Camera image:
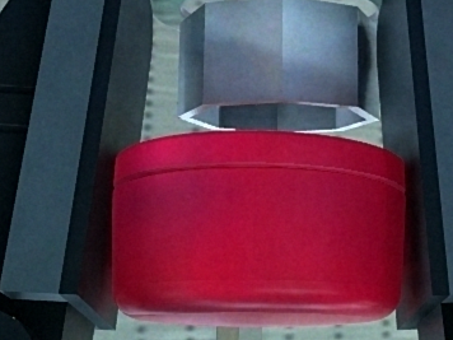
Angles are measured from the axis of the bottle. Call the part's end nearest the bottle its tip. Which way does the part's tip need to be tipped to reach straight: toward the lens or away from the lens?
Toward the lens, by 6°.
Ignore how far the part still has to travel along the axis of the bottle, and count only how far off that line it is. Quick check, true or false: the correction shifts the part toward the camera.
False
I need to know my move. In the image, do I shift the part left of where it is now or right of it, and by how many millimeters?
Right of it, 1.9 mm
